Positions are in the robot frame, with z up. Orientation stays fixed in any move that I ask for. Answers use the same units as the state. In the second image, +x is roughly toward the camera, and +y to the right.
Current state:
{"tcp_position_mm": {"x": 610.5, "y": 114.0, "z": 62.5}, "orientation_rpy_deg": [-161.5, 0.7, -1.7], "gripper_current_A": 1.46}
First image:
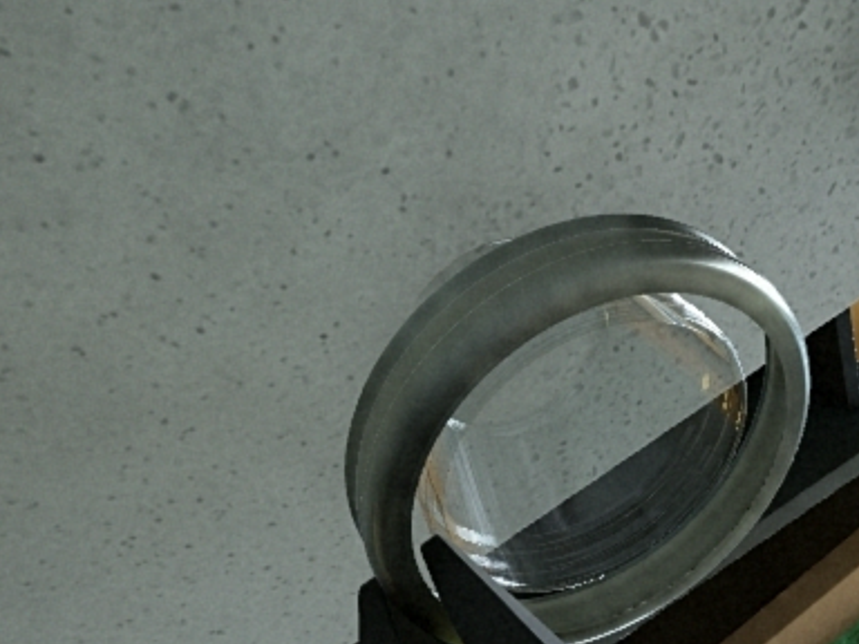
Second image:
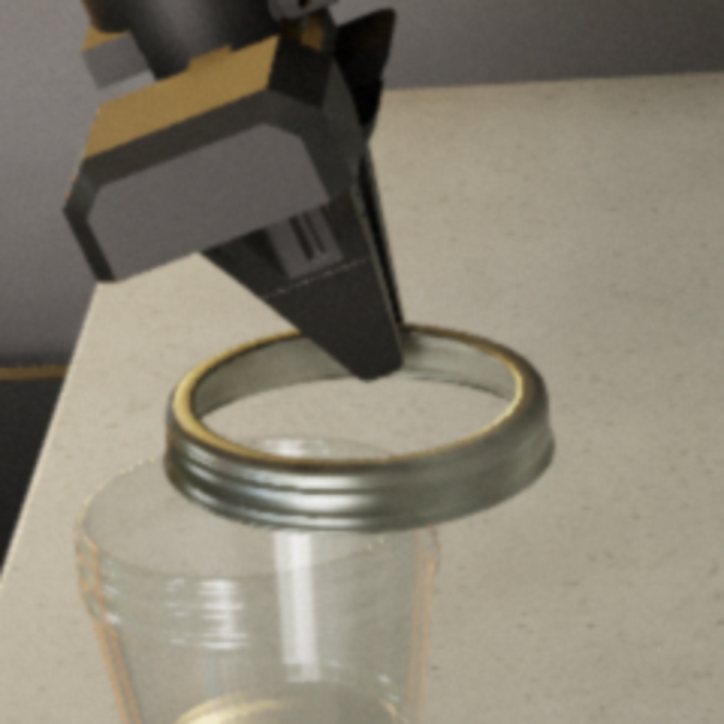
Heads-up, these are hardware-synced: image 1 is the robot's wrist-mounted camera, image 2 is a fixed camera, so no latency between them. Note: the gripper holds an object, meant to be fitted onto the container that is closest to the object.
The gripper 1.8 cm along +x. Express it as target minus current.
{"x": 18.0, "y": 0.0, "z": 0.0}
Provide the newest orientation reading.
[-161.5, 0.7, -1.7]
